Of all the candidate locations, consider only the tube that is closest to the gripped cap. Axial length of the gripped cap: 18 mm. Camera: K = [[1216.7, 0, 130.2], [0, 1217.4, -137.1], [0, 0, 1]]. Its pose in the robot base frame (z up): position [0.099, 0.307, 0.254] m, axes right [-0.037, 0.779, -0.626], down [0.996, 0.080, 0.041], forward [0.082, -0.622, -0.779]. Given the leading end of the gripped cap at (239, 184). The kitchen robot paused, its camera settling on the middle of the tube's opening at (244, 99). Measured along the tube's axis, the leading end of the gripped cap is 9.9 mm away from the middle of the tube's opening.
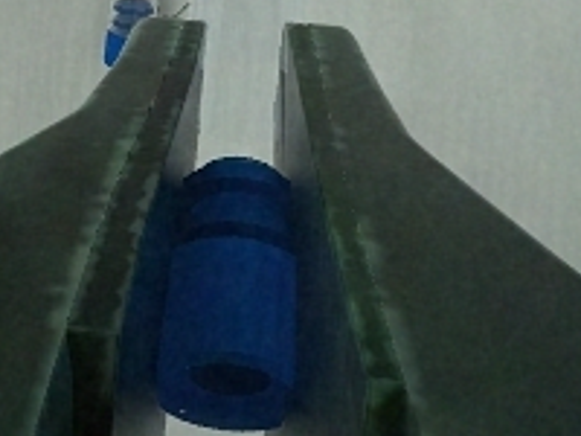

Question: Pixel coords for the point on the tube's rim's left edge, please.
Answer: (186, 94)
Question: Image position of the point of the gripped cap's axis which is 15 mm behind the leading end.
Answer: (231, 356)
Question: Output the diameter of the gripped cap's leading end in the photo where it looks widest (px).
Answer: 122 px
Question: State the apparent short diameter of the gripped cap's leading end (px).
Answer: 71 px
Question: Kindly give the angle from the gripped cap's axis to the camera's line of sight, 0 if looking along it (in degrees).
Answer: 55°
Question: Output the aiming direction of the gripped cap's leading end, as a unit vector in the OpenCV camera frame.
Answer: [0.11, -0.65, 0.75]
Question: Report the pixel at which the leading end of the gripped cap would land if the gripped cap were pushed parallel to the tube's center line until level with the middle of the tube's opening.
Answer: (245, 96)
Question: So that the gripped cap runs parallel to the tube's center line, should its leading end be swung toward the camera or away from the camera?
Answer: away
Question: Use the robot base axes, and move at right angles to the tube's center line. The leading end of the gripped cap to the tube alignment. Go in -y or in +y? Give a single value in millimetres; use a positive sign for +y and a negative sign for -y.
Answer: -0.2
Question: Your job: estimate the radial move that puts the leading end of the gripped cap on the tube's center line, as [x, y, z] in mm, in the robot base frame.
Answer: [0.3, -0.2, -0.1]
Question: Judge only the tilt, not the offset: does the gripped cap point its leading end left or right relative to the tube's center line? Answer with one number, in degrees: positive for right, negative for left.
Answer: -1
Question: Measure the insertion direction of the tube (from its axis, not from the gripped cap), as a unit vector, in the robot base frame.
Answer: [-0.52, -0.45, -0.73]
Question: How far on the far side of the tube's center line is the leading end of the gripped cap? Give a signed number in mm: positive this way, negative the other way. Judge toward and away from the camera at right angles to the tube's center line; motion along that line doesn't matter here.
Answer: -0.4
